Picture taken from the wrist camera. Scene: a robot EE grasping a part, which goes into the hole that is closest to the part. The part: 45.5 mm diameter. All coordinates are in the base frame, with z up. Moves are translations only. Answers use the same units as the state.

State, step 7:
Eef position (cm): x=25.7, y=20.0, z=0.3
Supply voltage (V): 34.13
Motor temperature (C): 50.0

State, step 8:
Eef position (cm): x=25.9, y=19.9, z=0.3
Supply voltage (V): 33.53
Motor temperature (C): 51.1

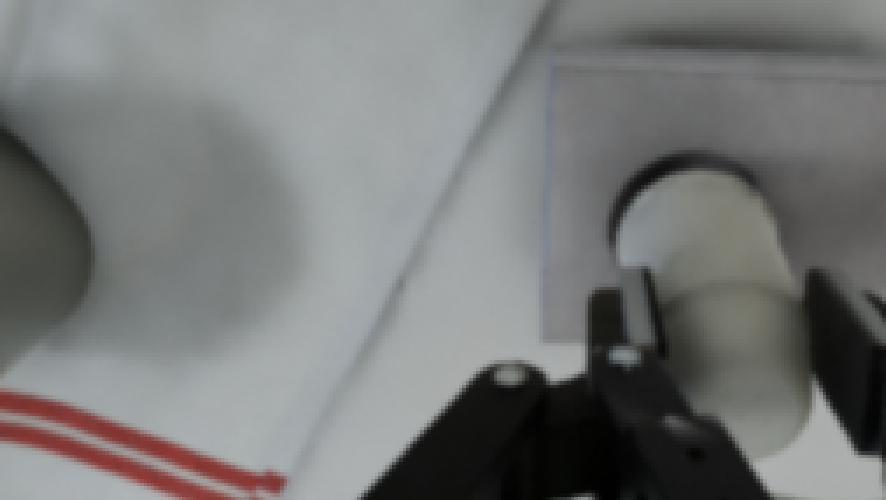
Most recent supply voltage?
33.53 V
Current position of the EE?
x=25.9, y=19.9, z=0.3
